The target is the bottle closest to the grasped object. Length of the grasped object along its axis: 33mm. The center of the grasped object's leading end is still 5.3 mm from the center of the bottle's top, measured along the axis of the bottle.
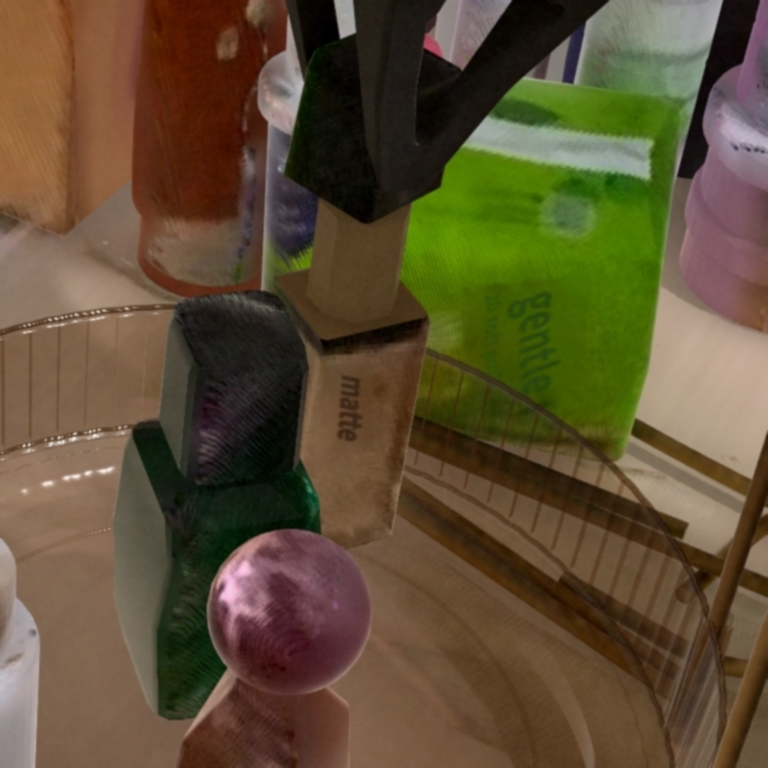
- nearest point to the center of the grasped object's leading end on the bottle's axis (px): [368, 182]
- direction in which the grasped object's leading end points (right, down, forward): [-0.19, 0.78, 0.59]
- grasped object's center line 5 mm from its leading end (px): [366, 162]
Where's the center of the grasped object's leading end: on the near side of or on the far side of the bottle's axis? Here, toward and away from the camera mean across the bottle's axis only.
far side
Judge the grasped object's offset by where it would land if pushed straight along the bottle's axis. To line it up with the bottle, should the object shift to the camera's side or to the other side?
the camera's side
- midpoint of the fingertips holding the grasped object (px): [367, 155]
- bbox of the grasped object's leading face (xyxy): [280, 135, 444, 225]
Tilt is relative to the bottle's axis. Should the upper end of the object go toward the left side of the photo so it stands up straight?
Yes
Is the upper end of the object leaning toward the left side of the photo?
No
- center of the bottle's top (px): [366, 199]
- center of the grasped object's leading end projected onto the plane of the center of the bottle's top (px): [360, 196]
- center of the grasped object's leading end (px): [362, 179]
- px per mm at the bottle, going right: 4.0
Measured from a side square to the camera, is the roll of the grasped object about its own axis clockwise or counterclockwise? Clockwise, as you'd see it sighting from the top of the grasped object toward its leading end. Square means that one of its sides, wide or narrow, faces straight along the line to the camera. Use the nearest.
clockwise
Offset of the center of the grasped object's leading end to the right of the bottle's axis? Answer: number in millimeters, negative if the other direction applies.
-1.6
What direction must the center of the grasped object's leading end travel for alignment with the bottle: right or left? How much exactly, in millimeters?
1.6 mm right
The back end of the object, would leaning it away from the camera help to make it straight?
No
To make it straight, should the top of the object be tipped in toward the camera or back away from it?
It should be tipped 2.9 degrees in toward the camera.
